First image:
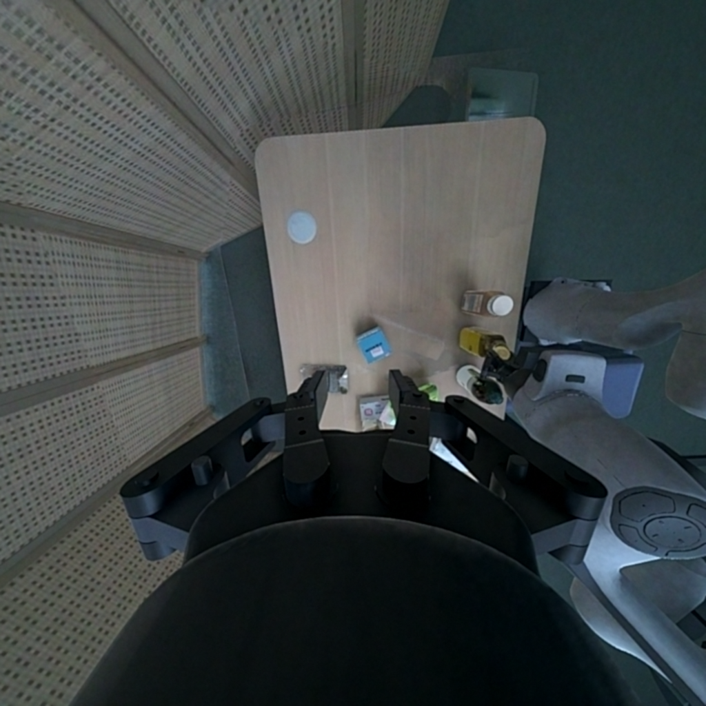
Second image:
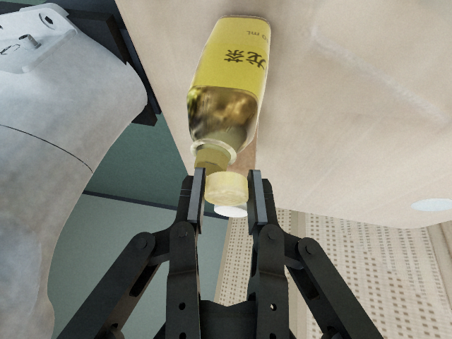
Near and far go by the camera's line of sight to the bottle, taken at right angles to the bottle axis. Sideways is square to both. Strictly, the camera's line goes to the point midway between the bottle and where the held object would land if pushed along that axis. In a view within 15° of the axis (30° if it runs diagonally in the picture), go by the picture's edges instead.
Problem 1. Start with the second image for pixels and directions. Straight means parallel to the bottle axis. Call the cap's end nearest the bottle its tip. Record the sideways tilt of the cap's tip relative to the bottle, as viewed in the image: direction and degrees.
Left, 9°

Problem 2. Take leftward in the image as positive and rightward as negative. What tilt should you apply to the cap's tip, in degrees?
-9°

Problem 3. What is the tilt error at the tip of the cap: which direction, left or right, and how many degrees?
Left, 9°

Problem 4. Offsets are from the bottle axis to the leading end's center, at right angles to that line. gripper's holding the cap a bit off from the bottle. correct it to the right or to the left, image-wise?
to the left
